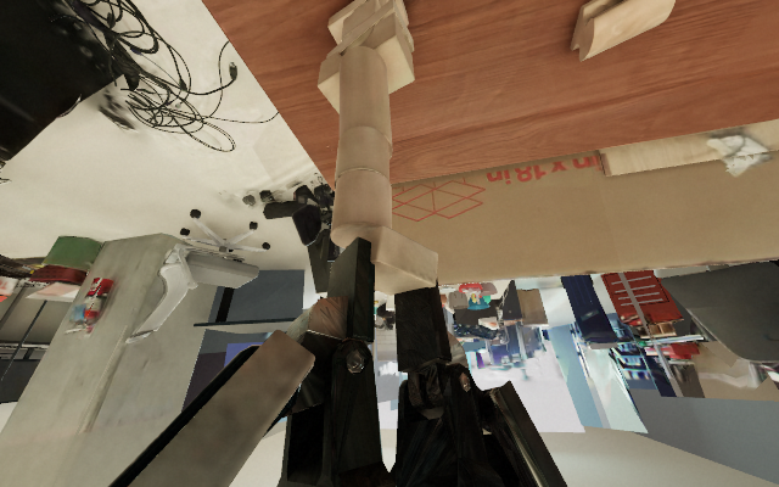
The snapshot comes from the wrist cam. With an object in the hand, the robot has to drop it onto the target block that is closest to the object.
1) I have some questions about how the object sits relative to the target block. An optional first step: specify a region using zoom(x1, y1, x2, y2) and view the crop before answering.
zoom(280, 150, 500, 370)
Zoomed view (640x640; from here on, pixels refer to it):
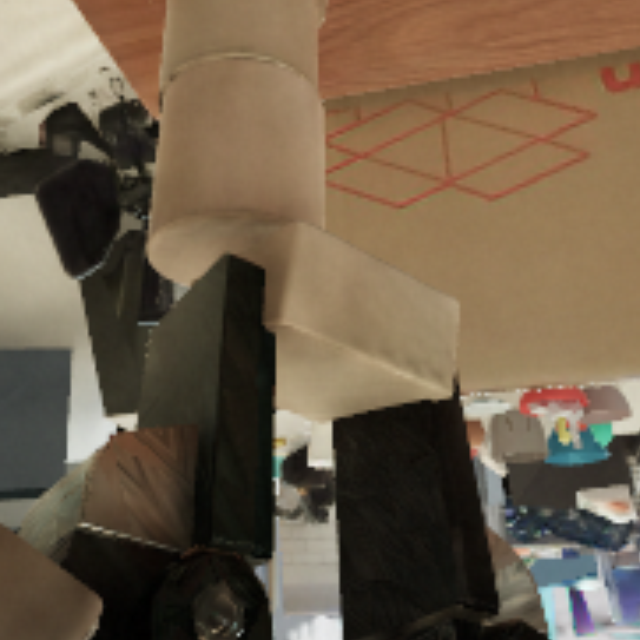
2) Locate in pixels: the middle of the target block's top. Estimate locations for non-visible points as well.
(236, 260)
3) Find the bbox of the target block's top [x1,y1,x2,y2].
[146, 215, 325, 297]
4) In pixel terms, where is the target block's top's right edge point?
(326, 261)
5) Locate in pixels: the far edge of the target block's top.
(240, 297)
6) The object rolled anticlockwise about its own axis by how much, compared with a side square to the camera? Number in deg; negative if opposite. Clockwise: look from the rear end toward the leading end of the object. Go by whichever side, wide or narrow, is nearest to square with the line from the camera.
-33
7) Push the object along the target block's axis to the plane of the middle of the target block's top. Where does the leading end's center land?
(319, 243)
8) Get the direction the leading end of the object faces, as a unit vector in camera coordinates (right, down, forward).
[0.16, -0.87, 0.46]
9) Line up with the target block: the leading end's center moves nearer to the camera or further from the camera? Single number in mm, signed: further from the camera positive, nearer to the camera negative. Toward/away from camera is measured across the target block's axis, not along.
+6.2
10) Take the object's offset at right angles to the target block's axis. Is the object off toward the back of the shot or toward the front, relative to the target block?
Toward the front
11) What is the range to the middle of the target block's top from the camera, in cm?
11.5 cm
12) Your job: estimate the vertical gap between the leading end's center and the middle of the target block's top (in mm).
7.9
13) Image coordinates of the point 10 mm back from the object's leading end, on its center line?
(310, 350)
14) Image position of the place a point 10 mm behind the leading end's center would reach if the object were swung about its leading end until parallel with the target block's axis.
(322, 352)
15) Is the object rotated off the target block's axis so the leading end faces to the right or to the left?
right
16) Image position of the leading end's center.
(321, 289)
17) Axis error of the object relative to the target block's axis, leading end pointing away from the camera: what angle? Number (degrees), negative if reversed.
+1
